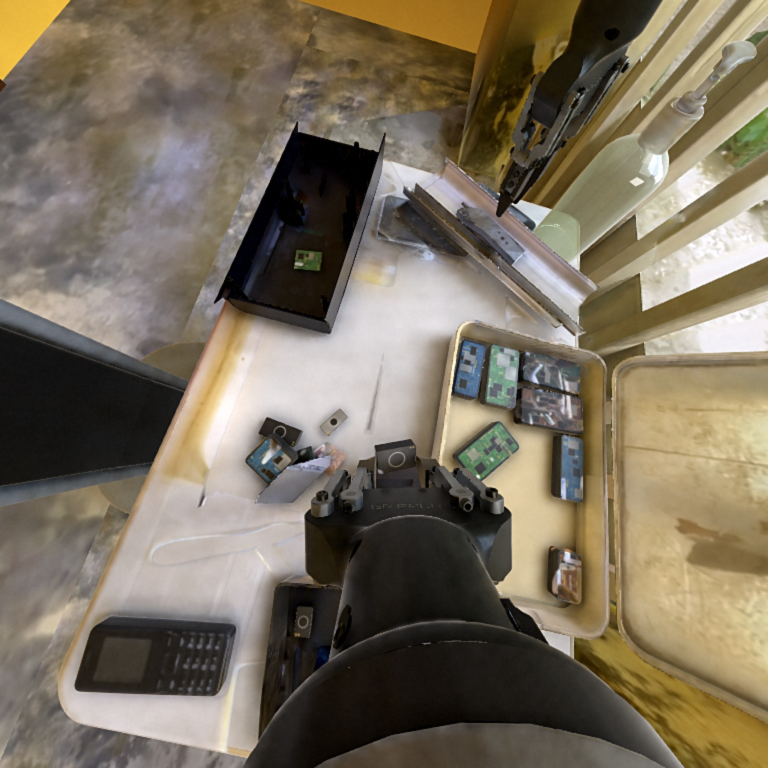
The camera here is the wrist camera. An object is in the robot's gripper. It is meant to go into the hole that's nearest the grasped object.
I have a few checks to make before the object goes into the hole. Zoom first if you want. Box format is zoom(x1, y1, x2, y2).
zoom(350, 410, 450, 510)
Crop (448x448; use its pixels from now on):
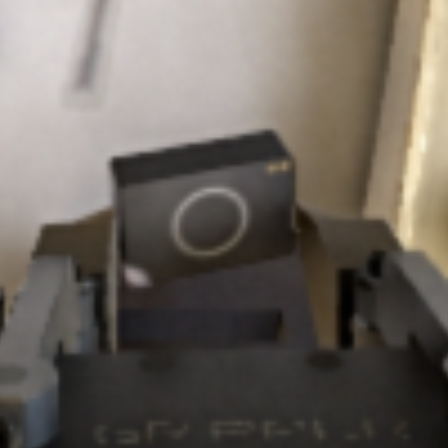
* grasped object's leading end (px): [204, 256]
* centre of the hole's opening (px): [199, 325]
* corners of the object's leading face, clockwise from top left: [114, 257], [277, 224], [295, 255], [125, 290]
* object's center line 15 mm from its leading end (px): [202, 194]
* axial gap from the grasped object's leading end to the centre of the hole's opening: 16.0 mm
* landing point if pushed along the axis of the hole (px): [200, 326]

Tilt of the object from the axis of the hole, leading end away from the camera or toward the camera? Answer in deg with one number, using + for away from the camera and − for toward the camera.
8

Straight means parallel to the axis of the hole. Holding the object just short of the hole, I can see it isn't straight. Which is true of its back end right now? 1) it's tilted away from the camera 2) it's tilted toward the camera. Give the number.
2

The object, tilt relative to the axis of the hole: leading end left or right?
right

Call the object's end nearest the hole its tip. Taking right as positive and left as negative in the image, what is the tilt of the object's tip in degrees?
5°

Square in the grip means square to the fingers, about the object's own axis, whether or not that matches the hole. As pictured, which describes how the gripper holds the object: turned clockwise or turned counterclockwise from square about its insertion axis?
It's held turned counterclockwise from square.

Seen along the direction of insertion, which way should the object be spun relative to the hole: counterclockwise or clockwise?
It should be spun clockwise.
